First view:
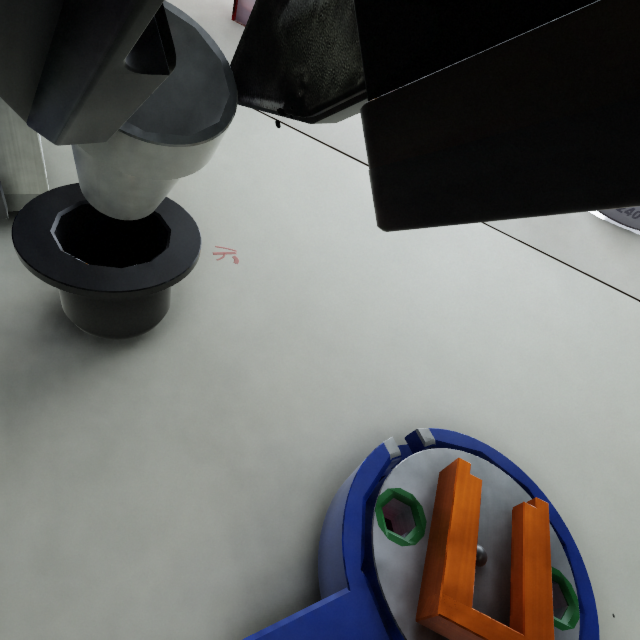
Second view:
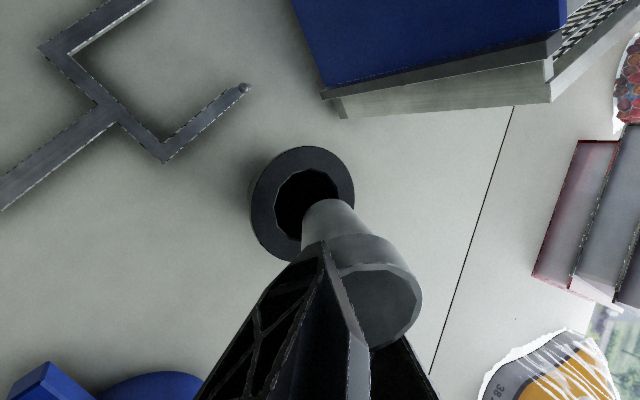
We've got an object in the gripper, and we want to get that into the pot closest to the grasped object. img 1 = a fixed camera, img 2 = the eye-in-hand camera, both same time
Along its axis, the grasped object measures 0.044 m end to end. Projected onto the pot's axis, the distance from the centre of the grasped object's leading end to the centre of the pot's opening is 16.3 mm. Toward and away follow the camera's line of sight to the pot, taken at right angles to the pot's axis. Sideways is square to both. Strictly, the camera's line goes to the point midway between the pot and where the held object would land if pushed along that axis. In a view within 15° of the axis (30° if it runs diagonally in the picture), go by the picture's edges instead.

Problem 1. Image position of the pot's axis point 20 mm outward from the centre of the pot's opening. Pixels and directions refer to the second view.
(335, 216)

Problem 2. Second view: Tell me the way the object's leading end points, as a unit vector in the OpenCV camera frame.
[-0.16, -0.47, 0.87]

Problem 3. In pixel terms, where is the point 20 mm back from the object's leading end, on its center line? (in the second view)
(340, 254)

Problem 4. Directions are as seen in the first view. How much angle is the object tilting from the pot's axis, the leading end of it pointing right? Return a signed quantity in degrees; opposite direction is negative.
-7

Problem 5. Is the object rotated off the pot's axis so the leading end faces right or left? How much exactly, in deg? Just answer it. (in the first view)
7° left

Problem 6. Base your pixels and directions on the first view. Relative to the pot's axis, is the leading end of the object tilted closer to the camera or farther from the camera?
farther

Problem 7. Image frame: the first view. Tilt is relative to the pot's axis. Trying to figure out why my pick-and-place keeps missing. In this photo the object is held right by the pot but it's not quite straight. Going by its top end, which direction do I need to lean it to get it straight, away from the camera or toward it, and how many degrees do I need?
Away from the camera, 26°

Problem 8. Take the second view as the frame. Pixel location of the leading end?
(328, 221)

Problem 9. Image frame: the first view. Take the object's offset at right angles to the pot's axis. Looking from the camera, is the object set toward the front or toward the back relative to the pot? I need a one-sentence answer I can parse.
It is set toward the front.

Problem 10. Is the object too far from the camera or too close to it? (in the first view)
Too close to the camera, by 1.4 mm.

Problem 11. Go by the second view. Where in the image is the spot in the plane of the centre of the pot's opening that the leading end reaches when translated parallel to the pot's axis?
(307, 212)

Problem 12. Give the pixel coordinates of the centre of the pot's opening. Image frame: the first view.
(114, 230)

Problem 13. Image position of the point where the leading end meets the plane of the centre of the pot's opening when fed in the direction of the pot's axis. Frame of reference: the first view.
(123, 233)

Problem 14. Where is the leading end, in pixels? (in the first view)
(121, 186)

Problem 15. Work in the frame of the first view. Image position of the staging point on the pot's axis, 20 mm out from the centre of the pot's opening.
(110, 169)

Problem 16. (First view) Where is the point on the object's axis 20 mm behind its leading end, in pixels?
(132, 142)

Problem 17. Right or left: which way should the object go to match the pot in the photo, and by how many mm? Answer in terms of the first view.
Left, 2.5 mm

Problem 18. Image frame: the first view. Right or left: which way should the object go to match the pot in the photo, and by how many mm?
Left, 2.5 mm

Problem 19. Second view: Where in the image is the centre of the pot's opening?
(308, 205)

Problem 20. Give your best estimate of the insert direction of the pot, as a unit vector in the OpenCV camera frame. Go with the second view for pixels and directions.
[-0.52, -0.18, 0.83]

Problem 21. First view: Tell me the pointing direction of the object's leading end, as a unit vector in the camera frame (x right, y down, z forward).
[-0.51, 0.25, 0.82]
